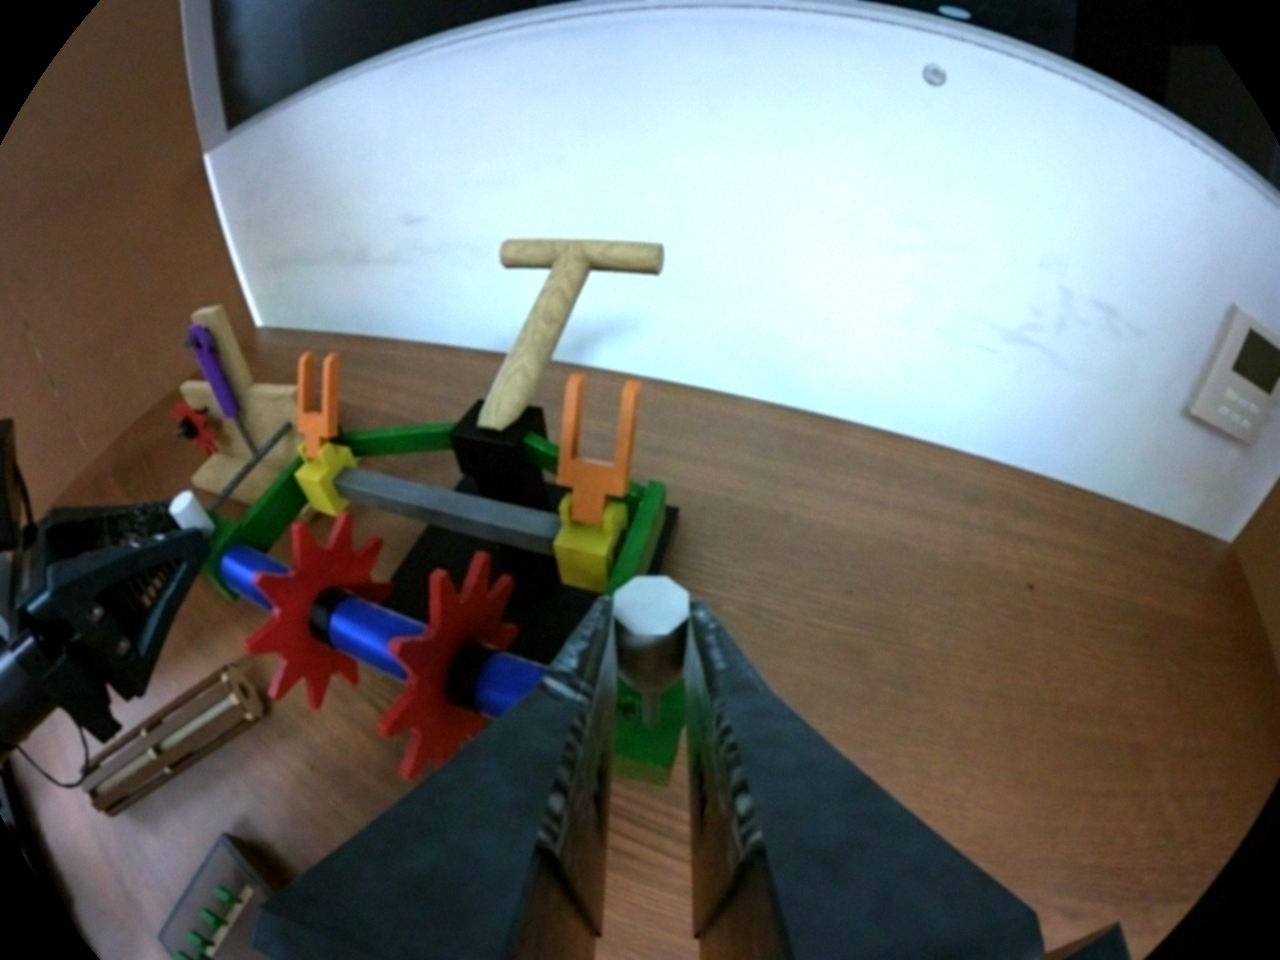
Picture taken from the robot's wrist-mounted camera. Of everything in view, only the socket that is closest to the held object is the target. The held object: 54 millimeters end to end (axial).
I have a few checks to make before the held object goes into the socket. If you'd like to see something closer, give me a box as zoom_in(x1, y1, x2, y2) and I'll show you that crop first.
zoom_in(600, 660, 720, 780)
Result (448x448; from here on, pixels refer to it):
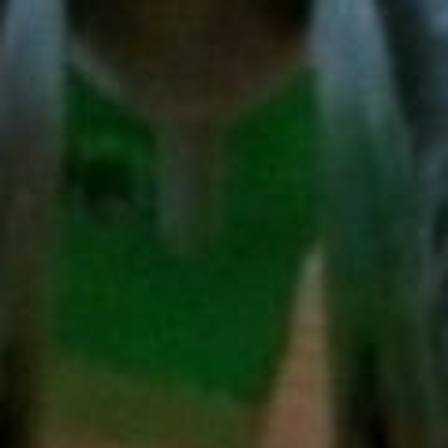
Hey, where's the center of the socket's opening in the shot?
[106, 185]
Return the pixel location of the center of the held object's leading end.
[188, 245]
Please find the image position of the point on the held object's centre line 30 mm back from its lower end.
[190, 37]
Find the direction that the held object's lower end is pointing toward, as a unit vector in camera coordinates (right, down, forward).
[0.01, 0.80, 0.60]
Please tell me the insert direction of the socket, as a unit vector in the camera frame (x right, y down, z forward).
[0.02, 0.73, 0.68]
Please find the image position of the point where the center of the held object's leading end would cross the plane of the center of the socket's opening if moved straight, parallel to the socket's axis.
[188, 259]
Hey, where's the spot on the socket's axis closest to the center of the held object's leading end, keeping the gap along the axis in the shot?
[105, 169]
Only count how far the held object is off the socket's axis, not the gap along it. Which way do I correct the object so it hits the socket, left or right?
left
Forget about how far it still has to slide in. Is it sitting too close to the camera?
Yes
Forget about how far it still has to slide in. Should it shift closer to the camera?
No
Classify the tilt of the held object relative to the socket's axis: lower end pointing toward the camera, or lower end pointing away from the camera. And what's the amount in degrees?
Toward, 6 deg
